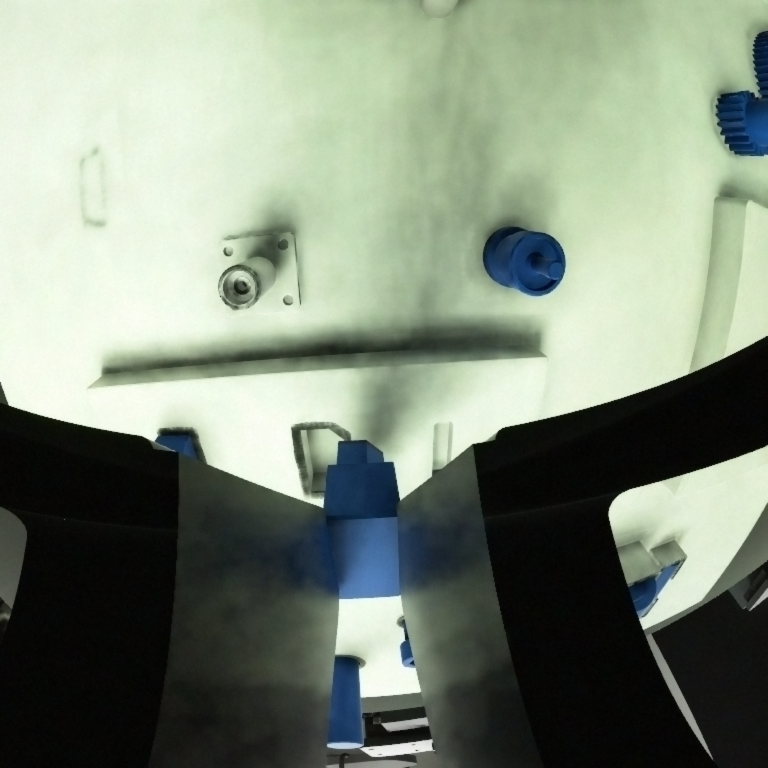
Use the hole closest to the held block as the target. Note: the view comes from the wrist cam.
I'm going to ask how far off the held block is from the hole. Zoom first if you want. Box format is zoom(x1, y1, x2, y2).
zoom(220, 350, 480, 610)
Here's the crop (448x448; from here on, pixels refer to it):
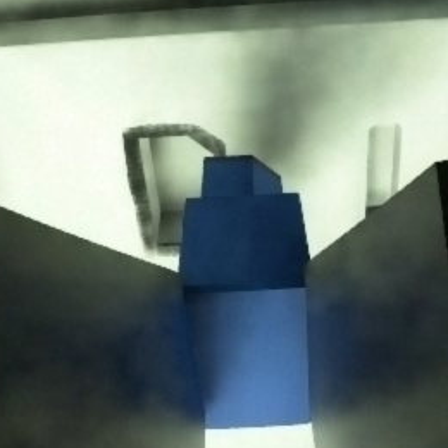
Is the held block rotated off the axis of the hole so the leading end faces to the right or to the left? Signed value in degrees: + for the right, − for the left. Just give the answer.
1
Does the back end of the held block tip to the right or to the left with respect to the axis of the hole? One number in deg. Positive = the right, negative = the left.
-1
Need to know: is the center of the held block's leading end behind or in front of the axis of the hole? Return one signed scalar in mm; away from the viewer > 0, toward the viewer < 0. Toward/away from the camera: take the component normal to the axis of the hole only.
-4.2
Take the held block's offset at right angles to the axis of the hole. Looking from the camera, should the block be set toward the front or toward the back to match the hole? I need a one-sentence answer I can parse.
It should be set toward the back.
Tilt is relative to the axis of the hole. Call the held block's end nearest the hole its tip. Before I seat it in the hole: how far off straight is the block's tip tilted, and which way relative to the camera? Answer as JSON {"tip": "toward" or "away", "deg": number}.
{"tip": "away", "deg": 3}
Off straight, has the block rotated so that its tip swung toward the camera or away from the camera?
Away from the camera
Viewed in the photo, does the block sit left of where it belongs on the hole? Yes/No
No
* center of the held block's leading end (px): (246, 218)
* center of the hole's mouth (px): (182, 193)
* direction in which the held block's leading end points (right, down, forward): [-0.07, -0.36, 0.93]
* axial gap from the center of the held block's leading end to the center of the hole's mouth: 10.6 mm
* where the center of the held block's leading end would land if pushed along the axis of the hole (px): (243, 170)
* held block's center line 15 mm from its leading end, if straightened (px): (251, 303)
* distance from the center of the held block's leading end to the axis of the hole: 9.5 mm
